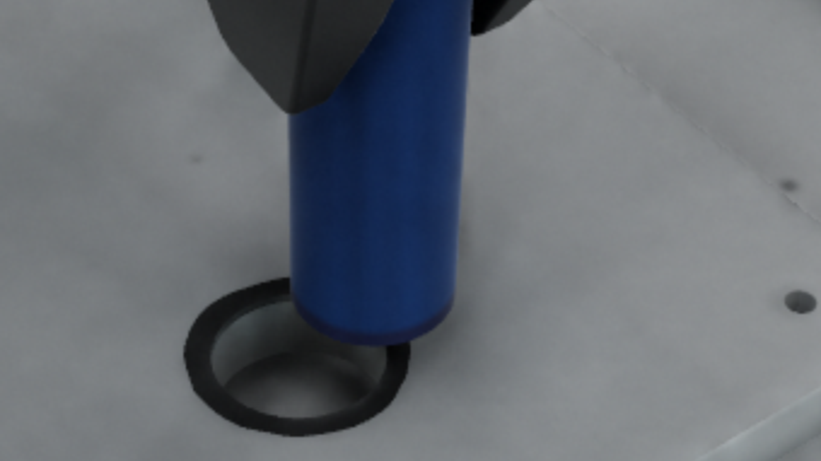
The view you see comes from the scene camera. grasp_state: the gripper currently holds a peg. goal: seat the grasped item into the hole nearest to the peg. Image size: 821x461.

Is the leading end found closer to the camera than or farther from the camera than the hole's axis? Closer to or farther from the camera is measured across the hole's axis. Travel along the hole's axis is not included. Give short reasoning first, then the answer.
Leading end at [373, 291], hole at [299, 354]
Gap along the axis ≈ 5.3 mm
Pushed straight in, it lands at [373, 330]
Its miss has a component of 23.3 px farther from the camera
Scale that way ≈ 7.16 px/mm
Offset = 23.3 / 7.16 = 3.3 mm
Answer: farther

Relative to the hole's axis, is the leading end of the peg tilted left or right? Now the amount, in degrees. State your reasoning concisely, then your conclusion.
Leading end at [373, 291]
30 mm back along its center line: [377, 48]
If it were straight, that would be at [375, 45]
The difference has a component of 2.6 px right
At about 11.36 px/mm, that's 2.6 / 11.36 = 0.2 mm
Its back end leans asin(0.2 / 30) = 0° that way
Answer: 0°
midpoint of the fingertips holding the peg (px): [360, 49]
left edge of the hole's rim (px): [210, 355]
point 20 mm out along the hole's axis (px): [295, 200]
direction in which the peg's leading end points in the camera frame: [-0.08, 0.68, 0.72]
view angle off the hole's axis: 45°
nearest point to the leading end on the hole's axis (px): [298, 315]
